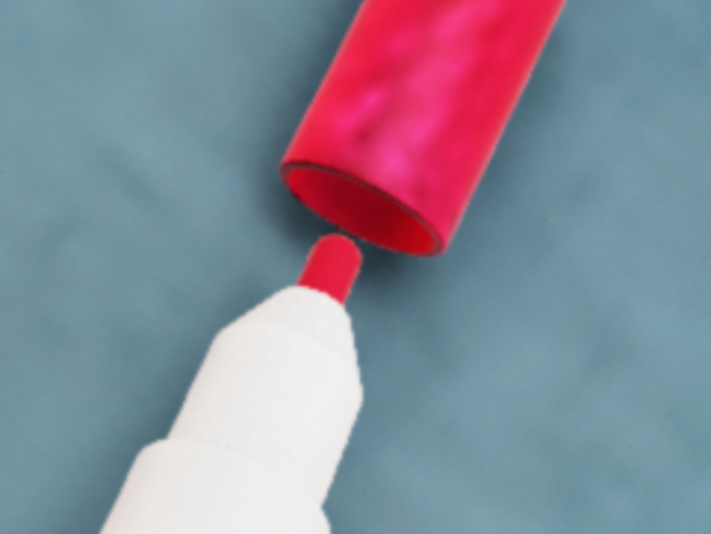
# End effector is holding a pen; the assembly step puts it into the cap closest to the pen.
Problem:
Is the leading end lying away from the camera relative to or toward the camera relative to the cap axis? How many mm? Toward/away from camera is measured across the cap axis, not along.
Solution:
6 mm toward
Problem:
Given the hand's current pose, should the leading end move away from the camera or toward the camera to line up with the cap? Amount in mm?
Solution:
6 mm away
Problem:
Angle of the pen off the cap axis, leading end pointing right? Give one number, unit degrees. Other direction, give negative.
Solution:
-3
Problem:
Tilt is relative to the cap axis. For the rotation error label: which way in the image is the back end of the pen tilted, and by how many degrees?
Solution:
Right, 3°
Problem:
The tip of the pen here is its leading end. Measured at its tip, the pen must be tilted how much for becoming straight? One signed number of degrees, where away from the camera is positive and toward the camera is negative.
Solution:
-20°
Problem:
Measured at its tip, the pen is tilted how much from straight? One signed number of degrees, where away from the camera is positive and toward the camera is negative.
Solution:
+20°
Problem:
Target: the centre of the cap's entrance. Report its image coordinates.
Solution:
(360, 211)
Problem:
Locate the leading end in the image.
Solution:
(342, 243)
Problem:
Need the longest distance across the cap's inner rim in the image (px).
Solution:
162
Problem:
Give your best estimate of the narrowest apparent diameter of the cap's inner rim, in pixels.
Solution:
47
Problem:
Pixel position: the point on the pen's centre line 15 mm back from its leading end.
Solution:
(276, 396)
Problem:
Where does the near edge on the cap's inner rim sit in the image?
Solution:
(371, 189)
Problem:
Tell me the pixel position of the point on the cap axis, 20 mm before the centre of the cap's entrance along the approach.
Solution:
(253, 427)
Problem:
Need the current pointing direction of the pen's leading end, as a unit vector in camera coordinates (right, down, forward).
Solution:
[0.34, -0.67, 0.66]
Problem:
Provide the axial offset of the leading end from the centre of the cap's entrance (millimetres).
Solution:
5
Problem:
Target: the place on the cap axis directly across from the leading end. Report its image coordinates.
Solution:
(334, 263)
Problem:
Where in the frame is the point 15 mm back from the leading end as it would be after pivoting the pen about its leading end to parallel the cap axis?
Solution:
(257, 413)
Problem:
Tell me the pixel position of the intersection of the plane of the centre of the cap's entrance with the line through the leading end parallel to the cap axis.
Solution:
(368, 189)
